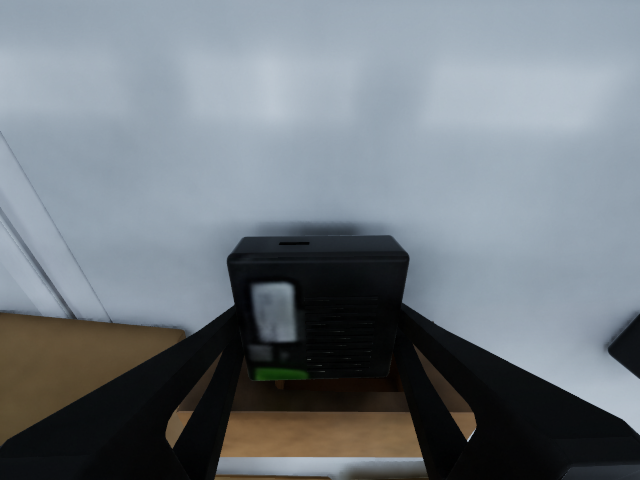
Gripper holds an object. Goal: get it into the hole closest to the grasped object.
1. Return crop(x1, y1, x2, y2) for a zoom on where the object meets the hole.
crop(160, 150, 490, 480)
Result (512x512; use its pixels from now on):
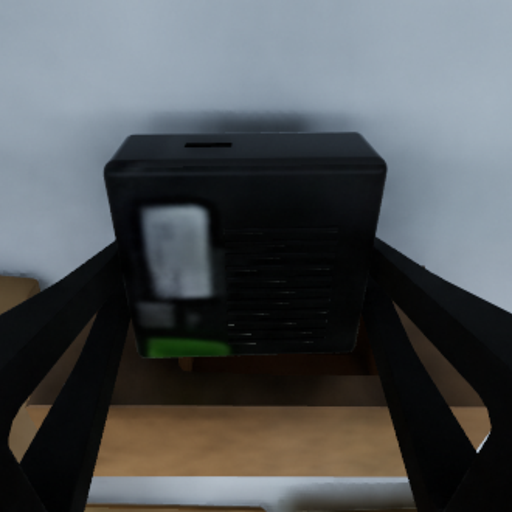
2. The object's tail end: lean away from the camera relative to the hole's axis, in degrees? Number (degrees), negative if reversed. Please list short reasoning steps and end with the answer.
If it were straight, the object would be seen about 33° from end-on
It's seen about 38° from end-on
Its tail end leans 38 - 33 = 5° away from the camera, so its leading end points towards the camera
=> 5
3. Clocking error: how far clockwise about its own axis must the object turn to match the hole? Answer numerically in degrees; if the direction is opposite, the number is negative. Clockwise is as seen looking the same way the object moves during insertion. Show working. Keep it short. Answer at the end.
Across its leading end, its midline runs from [146, 331] to [345, 326]
Matched to the hole, that would run from [146, 329] to [346, 328]
So it's rolled about 1° counterclockwise
=> 1
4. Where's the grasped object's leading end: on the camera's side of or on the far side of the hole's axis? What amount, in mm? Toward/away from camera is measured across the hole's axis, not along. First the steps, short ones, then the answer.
Leading end at [246, 329], hole at [289, 332]
Gap along the axis ≈ 4.2 mm
Pushed straight in, it lands at [246, 336]
Its miss has a component of 9.9 px towards the camera
Scale that way ≈ 2.7 px/mm
Offset = 9.9 / 2.7 = 3.7 mm
=> camera's side, 3.7 mm
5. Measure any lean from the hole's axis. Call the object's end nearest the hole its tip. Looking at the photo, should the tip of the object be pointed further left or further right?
It should be pointed further left.
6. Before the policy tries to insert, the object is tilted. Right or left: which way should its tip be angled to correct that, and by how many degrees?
Left, 2 degrees
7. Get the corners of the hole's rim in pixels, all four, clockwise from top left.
[188, 296], [381, 298], [411, 375], [175, 374]
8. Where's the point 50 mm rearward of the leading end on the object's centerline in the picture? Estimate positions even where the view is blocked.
[246, 209]
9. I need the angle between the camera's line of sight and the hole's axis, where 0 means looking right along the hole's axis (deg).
33°
